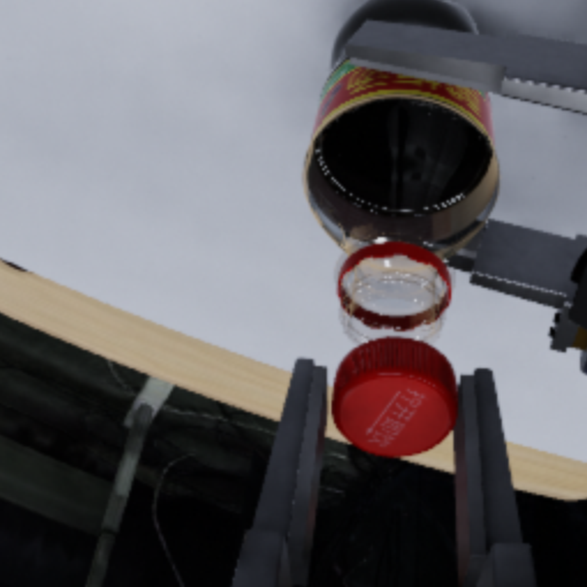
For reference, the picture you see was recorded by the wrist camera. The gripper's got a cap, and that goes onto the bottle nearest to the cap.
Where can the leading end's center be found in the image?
(395, 383)
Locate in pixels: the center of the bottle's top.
(391, 327)
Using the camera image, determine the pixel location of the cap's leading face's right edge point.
(456, 385)
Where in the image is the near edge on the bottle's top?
(393, 294)
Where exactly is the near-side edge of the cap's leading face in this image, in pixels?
(398, 335)
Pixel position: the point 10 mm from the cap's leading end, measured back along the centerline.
(394, 410)
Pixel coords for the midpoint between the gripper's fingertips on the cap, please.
(392, 393)
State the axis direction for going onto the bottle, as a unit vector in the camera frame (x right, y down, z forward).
[0.05, -0.63, 0.77]
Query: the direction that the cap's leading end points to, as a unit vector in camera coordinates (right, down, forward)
[0.03, -0.42, 0.91]
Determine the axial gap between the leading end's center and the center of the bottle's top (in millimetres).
13.1 mm
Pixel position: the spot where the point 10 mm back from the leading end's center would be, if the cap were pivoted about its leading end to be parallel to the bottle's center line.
(393, 417)
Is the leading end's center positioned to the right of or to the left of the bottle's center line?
right
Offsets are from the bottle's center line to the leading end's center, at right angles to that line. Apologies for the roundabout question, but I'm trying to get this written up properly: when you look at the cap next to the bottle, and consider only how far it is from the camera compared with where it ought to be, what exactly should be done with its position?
Move it closer to the camera
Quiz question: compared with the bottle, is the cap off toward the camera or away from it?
Away from it
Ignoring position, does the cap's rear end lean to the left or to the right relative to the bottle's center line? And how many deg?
right, 1 deg
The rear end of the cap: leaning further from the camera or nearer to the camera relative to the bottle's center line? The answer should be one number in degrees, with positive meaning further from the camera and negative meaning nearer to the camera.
-15
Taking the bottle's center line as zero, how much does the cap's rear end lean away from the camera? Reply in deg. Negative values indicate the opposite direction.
-15
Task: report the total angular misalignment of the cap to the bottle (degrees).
15 deg
